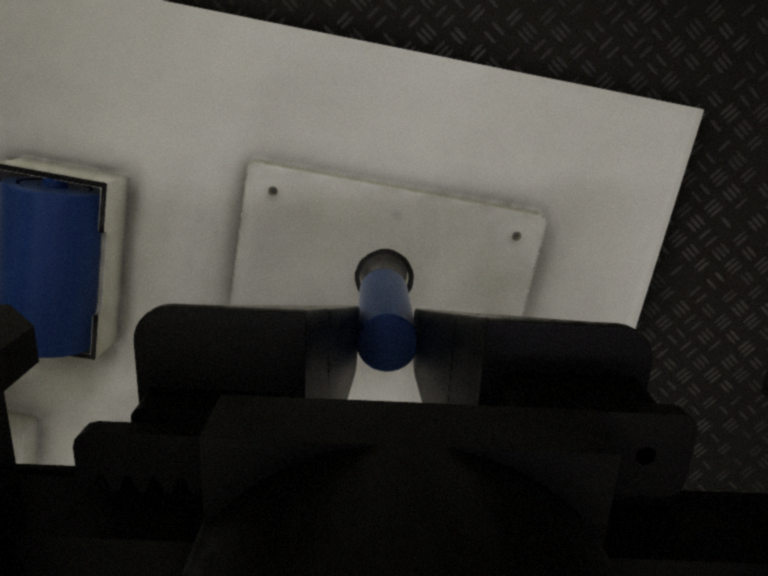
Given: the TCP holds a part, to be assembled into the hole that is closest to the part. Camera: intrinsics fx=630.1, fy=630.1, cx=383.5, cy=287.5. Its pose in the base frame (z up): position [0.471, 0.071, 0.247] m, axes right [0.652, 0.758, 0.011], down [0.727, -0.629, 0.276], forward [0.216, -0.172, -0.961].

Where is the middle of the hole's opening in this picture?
(384,277)
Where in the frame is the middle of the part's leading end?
(383,291)
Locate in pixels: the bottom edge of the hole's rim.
(384,301)
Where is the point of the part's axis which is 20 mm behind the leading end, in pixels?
(384,309)
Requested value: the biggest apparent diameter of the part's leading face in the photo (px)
48
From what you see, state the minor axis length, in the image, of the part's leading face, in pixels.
46
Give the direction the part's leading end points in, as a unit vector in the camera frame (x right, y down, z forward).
[-0.02, -0.27, 0.96]
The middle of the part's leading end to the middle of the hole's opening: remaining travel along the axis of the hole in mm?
26.2 mm
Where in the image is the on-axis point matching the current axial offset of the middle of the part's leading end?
(385,298)
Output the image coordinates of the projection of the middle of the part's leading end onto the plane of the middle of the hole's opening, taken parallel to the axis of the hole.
(382,271)
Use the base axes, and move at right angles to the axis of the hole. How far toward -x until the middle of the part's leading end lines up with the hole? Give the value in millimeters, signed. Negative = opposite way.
-2.2
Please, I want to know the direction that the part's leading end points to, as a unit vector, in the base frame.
[-0.01, -0.01, -1.00]
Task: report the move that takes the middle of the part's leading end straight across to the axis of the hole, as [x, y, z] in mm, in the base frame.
[2.2, -1.3, 0.0]
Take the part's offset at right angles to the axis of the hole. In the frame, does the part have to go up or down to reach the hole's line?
It has to go down in the frame.
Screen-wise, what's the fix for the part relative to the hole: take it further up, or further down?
Take it further down on the screen.
